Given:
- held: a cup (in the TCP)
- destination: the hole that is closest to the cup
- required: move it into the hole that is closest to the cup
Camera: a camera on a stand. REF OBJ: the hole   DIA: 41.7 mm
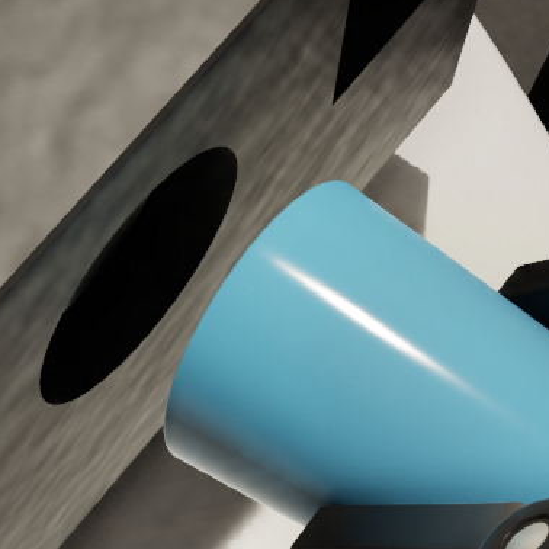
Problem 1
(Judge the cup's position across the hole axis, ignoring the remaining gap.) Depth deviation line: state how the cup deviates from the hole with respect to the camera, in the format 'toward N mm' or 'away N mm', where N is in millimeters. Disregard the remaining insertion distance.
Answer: toward 5.1 mm
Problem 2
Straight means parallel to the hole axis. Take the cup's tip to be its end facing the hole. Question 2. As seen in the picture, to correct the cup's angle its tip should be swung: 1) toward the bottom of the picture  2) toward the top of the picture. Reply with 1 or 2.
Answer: 2
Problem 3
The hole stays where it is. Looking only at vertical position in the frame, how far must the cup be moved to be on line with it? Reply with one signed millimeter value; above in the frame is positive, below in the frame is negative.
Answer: -4.8 mm
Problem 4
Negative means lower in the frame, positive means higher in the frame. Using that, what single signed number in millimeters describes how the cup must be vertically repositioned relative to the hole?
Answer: -4.8 mm
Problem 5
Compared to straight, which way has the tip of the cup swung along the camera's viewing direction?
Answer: Away from the camera
